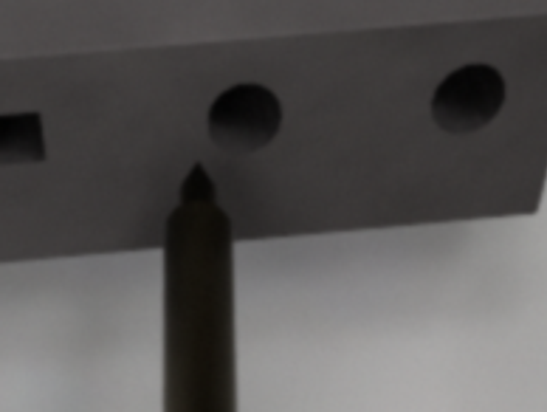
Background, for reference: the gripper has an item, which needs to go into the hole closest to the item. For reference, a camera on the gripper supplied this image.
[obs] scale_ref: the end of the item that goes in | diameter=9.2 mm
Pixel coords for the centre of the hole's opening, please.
(244, 119)
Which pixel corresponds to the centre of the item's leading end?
(197, 160)
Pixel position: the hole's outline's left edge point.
(207, 129)
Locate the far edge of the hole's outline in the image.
(250, 152)
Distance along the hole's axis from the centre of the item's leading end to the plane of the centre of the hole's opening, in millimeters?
5.5 mm
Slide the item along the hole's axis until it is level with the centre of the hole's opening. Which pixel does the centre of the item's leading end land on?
(192, 134)
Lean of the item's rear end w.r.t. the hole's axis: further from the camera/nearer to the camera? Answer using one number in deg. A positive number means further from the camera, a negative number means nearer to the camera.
-3
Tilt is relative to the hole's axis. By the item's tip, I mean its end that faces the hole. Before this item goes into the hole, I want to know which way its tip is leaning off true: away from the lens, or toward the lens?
Away from the lens
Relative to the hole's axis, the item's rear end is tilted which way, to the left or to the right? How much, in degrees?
6° left
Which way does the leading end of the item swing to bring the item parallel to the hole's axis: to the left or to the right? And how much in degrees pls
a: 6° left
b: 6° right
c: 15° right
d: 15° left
a
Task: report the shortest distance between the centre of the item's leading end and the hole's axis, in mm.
7.5
